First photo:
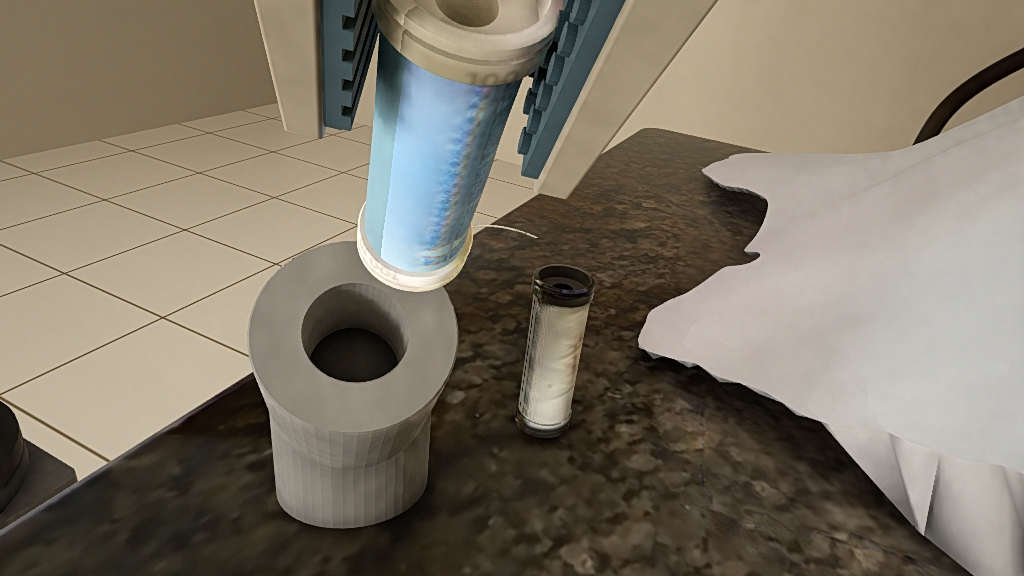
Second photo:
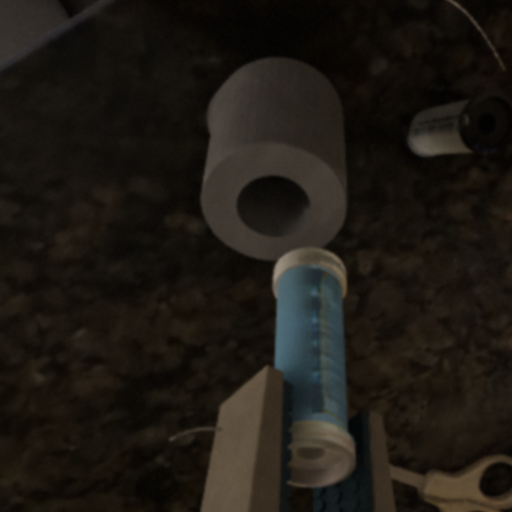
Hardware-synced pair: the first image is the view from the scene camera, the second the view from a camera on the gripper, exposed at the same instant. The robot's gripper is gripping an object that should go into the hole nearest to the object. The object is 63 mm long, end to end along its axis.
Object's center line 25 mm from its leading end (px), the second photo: [310, 343]
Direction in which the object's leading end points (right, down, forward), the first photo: [-0.23, 0.40, 0.88]
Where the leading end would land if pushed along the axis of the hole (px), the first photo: [399, 304]
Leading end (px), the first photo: [413, 242]
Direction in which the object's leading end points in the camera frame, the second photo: [0.01, -0.80, 0.60]
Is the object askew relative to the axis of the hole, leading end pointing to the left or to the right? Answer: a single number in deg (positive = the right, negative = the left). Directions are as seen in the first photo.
0
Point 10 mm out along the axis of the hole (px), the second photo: [273, 229]
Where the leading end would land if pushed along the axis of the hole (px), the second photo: [310, 203]
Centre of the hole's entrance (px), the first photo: [356, 331]
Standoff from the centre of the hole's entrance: 30.8 mm
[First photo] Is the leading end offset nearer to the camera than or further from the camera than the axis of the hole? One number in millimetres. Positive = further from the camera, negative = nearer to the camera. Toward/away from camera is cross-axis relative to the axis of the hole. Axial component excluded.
7.6
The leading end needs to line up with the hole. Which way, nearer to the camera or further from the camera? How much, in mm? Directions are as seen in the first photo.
Nearer, 7.6 mm
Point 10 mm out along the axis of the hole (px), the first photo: [358, 314]
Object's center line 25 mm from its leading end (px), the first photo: [430, 165]
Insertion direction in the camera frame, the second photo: [0.01, -0.80, 0.60]
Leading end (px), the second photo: [310, 274]
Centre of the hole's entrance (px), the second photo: [274, 207]
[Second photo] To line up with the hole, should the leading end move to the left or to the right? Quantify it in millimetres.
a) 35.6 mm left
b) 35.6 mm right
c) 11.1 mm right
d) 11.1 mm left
d
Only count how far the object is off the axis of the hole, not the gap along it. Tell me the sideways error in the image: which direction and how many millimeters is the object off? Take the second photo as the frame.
Right, 11.1 mm
